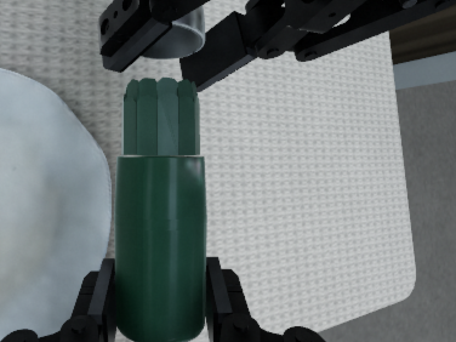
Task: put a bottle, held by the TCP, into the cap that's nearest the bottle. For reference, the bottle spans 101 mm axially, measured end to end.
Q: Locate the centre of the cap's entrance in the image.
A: [161, 43]
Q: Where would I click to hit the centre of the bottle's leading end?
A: [160, 82]
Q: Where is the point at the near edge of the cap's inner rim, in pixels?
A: [161, 24]
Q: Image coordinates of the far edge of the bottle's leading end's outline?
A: [160, 88]
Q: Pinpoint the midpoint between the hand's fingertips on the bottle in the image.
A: [161, 284]
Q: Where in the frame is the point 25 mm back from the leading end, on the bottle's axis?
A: [160, 141]
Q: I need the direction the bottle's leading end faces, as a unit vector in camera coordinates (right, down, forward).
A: [0.00, -1.00, 0.08]
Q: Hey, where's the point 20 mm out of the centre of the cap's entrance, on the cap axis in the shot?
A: [161, 85]
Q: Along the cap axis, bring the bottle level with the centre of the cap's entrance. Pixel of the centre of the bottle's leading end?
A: [160, 41]
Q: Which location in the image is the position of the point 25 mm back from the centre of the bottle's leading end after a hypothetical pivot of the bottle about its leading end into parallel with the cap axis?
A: [159, 140]
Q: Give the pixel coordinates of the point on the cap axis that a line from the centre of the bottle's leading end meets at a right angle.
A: [161, 84]
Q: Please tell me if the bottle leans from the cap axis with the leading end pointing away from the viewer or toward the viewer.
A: Toward
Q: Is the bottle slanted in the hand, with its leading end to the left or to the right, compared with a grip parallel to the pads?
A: Right
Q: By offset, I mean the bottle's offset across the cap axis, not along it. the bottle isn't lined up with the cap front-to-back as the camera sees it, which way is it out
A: forward, toward the camera
